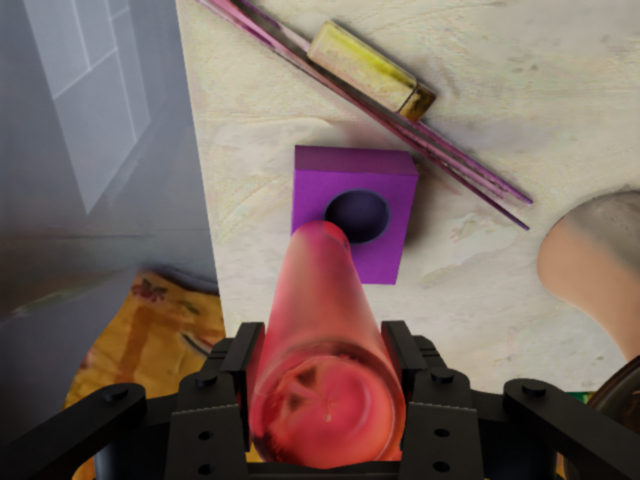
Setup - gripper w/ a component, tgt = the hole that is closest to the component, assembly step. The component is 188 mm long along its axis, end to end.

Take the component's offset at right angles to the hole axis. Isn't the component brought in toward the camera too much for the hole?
No
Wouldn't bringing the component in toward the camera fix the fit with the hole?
Yes
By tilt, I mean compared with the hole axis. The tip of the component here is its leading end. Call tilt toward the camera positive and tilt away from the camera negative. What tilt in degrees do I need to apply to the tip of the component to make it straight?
+25°
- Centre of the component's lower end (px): (319, 249)
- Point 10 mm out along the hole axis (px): (358, 227)
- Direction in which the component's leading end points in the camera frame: [-0.02, -0.18, 0.98]
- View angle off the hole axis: 33°
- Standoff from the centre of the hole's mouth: 8 mm
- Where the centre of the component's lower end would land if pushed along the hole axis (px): (318, 241)
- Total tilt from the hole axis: 25°
